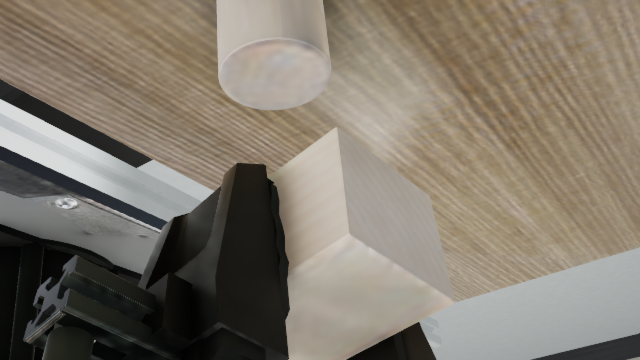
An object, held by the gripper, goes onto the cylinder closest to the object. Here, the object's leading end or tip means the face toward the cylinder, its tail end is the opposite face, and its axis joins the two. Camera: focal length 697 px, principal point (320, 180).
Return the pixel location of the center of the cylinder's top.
(275, 77)
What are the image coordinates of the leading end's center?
(283, 230)
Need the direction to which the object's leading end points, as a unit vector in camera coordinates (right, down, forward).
[-0.04, -0.71, 0.71]
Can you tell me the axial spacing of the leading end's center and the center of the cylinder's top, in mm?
41.4 mm
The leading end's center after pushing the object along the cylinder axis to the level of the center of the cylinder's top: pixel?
(273, 87)
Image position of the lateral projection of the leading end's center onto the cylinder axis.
(286, 223)
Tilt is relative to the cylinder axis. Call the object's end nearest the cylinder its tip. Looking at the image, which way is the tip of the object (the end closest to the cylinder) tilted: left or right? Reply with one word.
right
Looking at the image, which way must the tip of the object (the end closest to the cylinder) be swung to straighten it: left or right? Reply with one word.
left
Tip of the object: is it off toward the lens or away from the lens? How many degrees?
Away from the lens, 15°
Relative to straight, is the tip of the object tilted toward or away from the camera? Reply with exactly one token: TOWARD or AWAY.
AWAY
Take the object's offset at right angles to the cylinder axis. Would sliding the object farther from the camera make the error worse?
Yes
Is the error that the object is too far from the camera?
Yes
